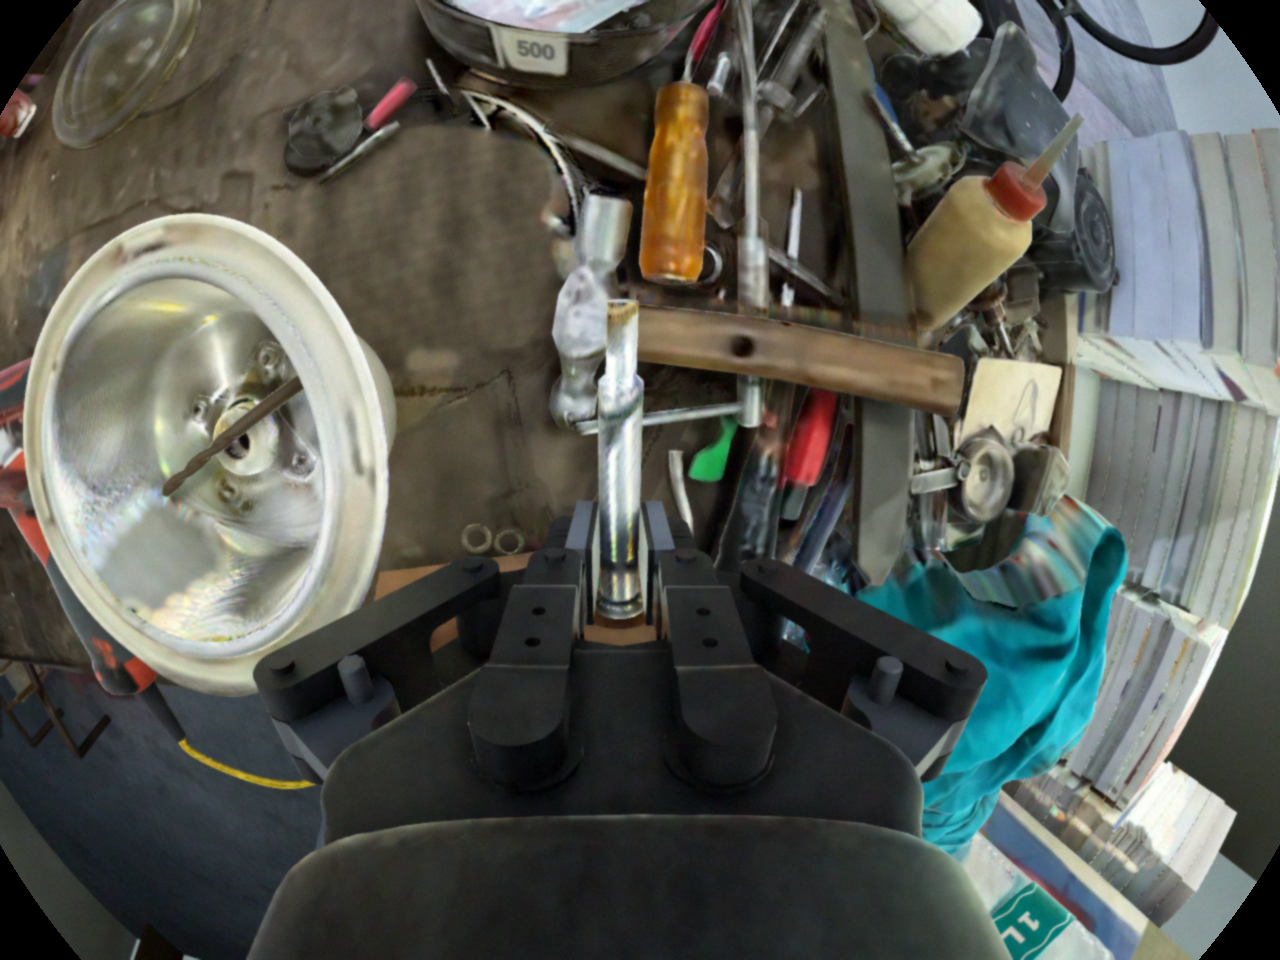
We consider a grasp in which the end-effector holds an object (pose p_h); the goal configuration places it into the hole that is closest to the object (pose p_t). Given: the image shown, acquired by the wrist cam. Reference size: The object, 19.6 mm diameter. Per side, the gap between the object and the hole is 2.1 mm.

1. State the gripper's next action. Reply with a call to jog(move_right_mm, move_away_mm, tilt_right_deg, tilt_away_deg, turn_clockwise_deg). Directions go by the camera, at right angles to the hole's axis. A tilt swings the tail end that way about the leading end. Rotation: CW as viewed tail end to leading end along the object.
jog(0.1, -0.3, -1, 13, 0)
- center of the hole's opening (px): (619, 611)
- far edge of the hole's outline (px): (619, 594)
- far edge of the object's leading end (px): (618, 582)
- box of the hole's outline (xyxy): [585, 595, 654, 629]
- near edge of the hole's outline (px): (620, 629)
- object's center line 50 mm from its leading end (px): (619, 466)
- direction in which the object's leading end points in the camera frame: [-0.03, 0.89, 0.46]
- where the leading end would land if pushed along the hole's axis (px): (619, 610)
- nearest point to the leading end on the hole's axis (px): (619, 601)
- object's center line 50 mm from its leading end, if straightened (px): (616, 454)
